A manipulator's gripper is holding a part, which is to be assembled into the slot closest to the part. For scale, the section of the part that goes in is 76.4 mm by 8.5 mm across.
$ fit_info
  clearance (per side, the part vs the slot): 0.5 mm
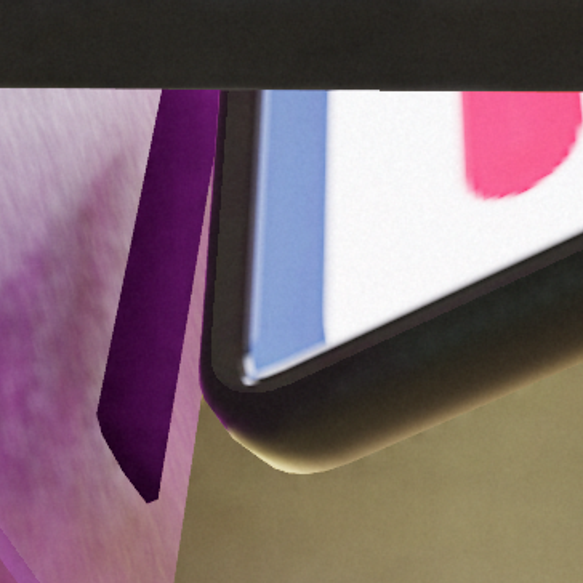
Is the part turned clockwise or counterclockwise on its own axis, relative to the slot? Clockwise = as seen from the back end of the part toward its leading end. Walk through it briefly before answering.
Across its leading end, its midline runs from (205,112) to (261,175)
Matched to the slot, that would run from (205,109) to (261,178)
So it's rolled about 6° counterclockwise
=> counterclockwise
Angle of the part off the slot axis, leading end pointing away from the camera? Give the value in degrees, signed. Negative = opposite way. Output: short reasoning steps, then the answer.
If it were straight, the part would be seen about 73° from end-on
It's seen about 67° from end-on
Its back end leans 73 - 67 = 6° toward the camera, so its leading end points away from the camera
=> 6
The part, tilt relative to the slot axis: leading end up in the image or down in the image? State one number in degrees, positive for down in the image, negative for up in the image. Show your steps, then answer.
Leading end at (233,144)
10 mm back along its center line: (335,90)
If it were straight, that would be at (345,105)
The difference has a component of 17.0 px up in the image
At about 12.48 px/mm, that's 17.0 / 12.48 = 1.4 mm
Its back end leans asin(1.4 / 10) = 8° that way, so its leading end points down in the image
=> 8
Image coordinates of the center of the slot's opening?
(181,163)
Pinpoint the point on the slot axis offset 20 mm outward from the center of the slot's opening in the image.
(404,83)
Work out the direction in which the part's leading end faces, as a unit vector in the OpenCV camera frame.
[-0.79, 0.36, 0.49]
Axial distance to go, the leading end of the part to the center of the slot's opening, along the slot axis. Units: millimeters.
4.8 mm
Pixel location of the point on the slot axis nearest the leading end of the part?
(232,144)
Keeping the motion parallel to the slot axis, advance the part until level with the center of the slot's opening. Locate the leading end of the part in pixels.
(182,162)
